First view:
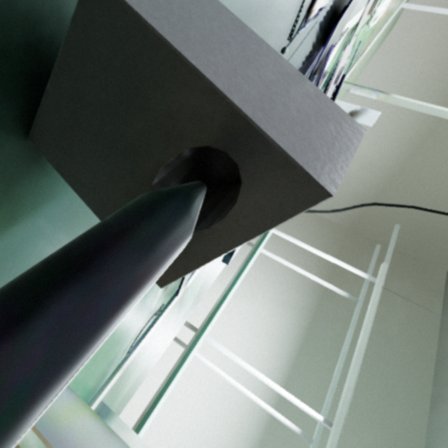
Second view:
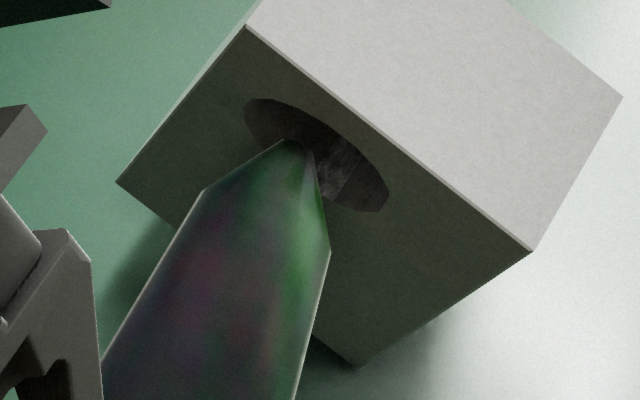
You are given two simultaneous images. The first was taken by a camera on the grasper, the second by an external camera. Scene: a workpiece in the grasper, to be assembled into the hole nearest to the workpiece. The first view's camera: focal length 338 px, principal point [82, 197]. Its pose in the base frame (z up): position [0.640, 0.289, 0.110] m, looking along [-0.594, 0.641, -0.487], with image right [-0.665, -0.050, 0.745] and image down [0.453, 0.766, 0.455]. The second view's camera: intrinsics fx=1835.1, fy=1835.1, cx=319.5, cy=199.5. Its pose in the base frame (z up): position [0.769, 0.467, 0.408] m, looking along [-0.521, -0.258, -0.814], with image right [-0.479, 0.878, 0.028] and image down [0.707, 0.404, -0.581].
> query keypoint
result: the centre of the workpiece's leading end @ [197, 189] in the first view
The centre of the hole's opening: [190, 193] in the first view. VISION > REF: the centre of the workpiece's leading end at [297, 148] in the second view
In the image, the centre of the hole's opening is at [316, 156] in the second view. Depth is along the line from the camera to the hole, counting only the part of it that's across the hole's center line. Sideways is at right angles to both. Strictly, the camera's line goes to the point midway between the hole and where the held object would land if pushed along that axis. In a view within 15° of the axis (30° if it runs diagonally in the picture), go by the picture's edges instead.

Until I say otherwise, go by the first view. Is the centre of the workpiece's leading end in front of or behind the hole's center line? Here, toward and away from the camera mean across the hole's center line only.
In front
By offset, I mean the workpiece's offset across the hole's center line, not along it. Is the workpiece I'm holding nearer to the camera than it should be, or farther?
It's nearer than it should be.
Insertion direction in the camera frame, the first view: [0.66, -0.45, 0.59]
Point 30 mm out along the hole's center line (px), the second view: [248, 253]
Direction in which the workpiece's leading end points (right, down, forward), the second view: [0.33, -0.81, 0.48]
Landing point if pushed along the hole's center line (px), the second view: [300, 142]
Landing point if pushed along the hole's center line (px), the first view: [200, 186]
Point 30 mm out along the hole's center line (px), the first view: [138, 241]
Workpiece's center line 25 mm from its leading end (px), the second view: [258, 241]
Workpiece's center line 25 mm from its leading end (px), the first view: [146, 235]
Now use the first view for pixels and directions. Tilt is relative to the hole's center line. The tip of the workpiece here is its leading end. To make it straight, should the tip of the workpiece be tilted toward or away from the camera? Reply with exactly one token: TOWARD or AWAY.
AWAY
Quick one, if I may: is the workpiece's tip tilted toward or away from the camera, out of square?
Toward
